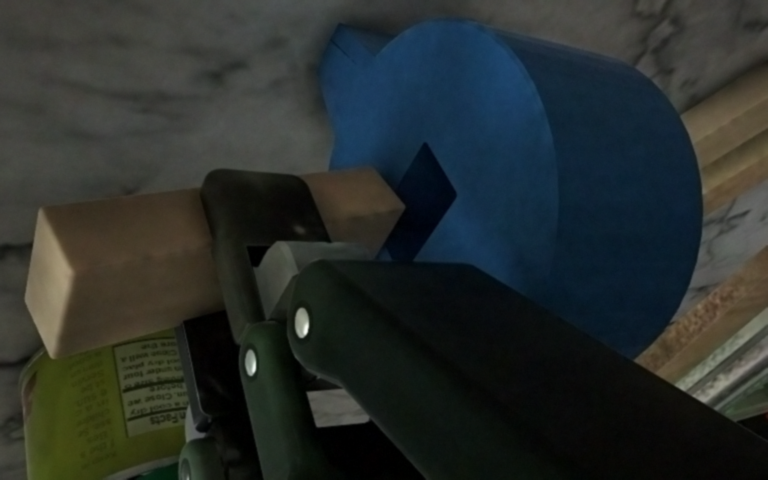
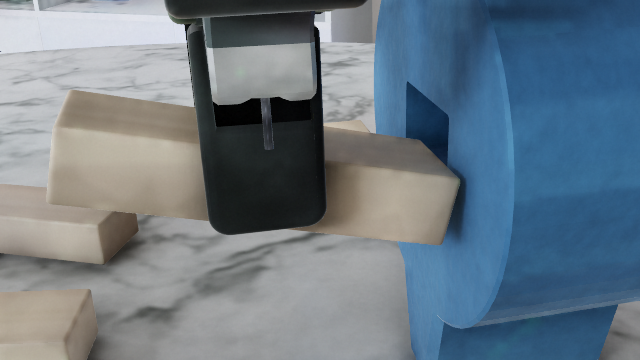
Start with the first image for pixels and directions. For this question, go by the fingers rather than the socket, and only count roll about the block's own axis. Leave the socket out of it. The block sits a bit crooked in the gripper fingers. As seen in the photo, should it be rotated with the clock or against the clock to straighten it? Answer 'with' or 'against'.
with
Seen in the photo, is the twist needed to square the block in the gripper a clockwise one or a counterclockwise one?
It's a clockwise twist.
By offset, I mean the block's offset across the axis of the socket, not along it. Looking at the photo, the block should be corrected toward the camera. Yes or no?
Yes
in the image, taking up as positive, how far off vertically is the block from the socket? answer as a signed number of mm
-3.1 mm
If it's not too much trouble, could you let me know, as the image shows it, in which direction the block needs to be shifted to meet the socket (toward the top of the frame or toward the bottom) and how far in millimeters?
Toward the top of the frame, 3.1 mm
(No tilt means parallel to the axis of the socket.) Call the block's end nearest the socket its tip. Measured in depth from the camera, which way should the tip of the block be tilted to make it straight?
Toward the camera
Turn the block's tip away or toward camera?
toward
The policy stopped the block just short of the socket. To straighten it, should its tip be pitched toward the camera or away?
Its tip should be pitched toward the camera.
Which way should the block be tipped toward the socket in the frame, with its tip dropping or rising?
dropping
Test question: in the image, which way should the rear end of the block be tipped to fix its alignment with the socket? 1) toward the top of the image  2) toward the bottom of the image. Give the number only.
1
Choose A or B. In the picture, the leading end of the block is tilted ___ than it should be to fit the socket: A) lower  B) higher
B
